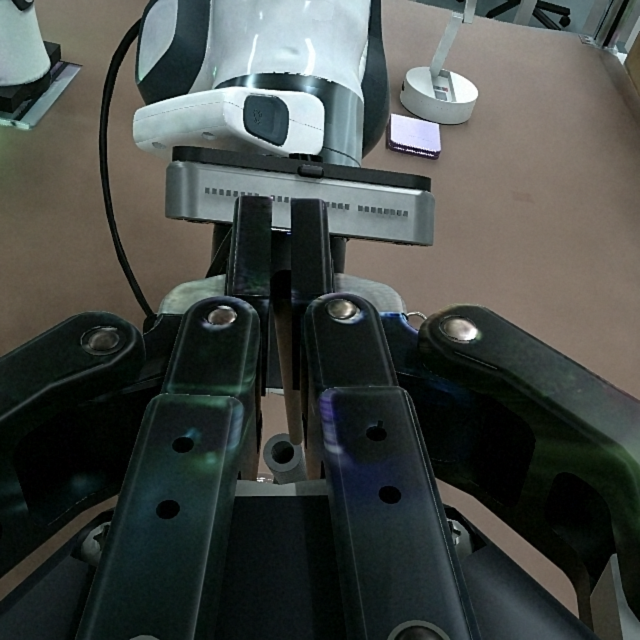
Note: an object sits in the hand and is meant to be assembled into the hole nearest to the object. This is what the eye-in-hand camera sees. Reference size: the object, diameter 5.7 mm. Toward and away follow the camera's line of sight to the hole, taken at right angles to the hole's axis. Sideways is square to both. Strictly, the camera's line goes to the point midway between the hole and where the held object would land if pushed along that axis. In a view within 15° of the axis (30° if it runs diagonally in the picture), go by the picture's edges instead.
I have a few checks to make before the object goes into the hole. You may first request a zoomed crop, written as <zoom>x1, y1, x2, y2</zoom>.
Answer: <zoom>270, 400, 380, 510</zoom>
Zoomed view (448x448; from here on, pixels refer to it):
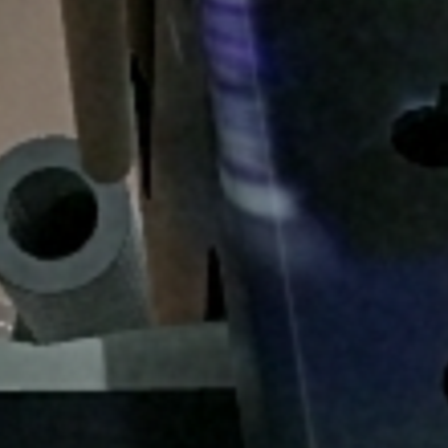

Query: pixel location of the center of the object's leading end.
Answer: (106, 157)

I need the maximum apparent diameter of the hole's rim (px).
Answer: 96

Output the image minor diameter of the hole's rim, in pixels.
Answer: 91

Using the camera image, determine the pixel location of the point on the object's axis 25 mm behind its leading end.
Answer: (104, 118)

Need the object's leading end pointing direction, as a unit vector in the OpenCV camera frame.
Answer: [-0.02, 0.31, 0.95]

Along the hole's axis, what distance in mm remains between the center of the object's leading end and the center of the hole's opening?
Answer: 29.9 mm

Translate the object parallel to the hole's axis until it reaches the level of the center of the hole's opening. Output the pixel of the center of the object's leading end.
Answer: (135, 224)

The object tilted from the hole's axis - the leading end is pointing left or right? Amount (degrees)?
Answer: 3 degrees left

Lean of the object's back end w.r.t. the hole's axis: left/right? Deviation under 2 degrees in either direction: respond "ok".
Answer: Right

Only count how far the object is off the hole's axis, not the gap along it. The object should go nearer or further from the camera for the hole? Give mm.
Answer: Further, 5.7 mm.

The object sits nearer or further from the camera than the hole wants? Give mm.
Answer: Nearer, 5.7 mm.

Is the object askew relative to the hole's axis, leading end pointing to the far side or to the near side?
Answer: Far side

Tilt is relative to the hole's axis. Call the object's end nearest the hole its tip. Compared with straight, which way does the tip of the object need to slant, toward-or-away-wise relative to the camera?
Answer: Toward the camera
